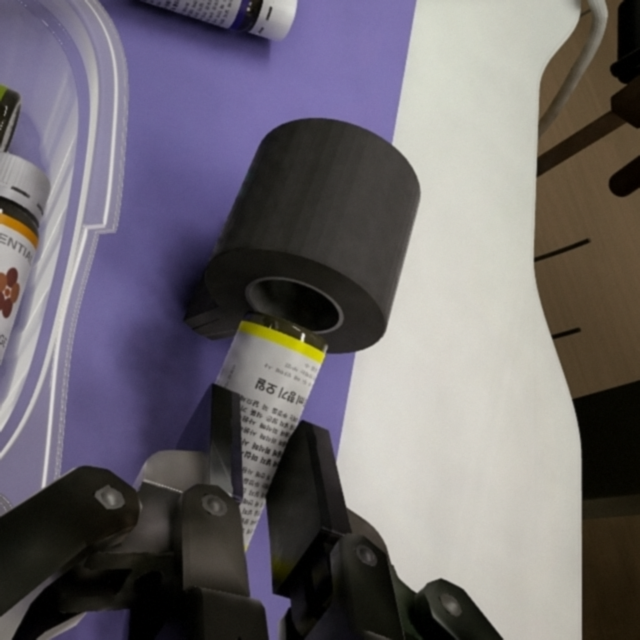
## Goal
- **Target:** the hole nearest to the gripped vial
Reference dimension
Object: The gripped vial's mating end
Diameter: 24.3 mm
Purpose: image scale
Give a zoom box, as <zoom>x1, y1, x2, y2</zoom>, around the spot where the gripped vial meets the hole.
<zoom>140, 210, 410, 480</zoom>
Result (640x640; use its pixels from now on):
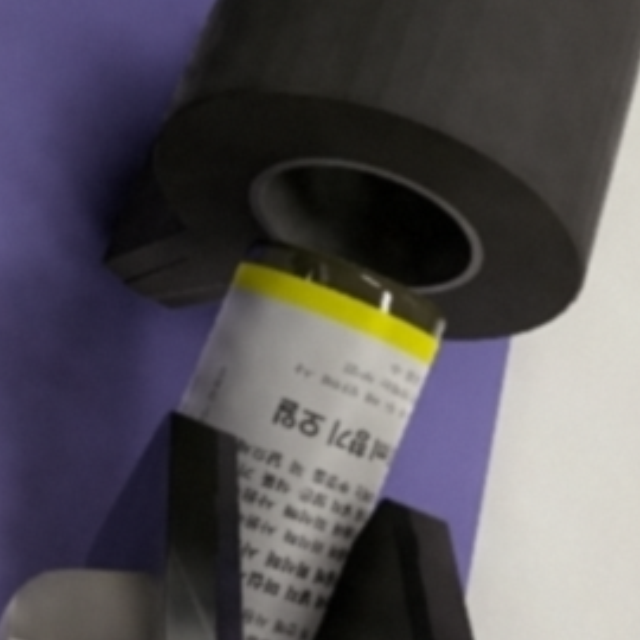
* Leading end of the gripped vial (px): (351, 275)
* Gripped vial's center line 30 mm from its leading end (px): (249, 527)
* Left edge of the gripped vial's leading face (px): (253, 235)
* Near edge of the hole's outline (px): (383, 176)
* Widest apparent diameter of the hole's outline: 222 px
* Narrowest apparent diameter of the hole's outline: 105 px
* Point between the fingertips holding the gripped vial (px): (264, 535)
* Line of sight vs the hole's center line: 62°
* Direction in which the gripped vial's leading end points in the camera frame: [0.37, -0.92, 0.14]
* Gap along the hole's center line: 6.1 mm
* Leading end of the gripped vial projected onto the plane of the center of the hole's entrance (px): (367, 229)
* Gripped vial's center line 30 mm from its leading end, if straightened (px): (267, 520)

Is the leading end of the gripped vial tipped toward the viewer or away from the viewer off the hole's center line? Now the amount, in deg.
Toward, 20°

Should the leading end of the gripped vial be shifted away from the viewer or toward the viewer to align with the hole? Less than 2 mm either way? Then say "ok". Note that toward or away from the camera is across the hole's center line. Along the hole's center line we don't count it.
ok
